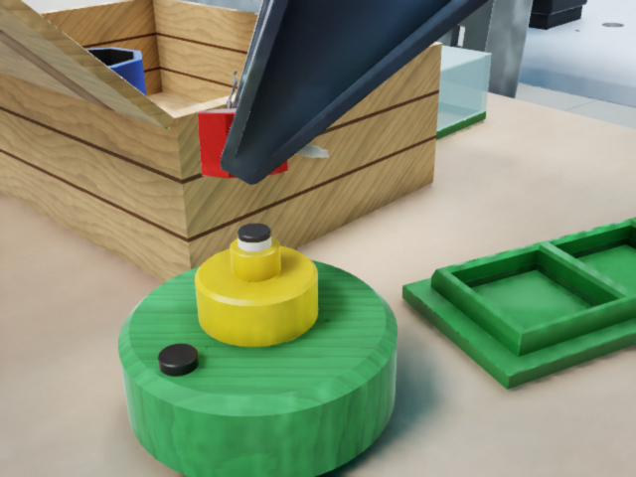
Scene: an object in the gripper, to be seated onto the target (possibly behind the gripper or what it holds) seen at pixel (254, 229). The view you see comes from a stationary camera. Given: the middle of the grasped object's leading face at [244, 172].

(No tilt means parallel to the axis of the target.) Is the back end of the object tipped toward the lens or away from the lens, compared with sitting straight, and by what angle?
Away from the lens, 14°
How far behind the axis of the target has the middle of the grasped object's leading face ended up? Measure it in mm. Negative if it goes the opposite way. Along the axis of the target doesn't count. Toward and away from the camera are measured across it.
+6.4
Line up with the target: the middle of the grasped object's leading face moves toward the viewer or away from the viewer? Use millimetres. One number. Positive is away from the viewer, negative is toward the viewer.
-6.4
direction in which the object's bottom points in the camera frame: [0.03, 0.97, 0.22]
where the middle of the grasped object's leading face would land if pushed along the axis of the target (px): [246, 218]
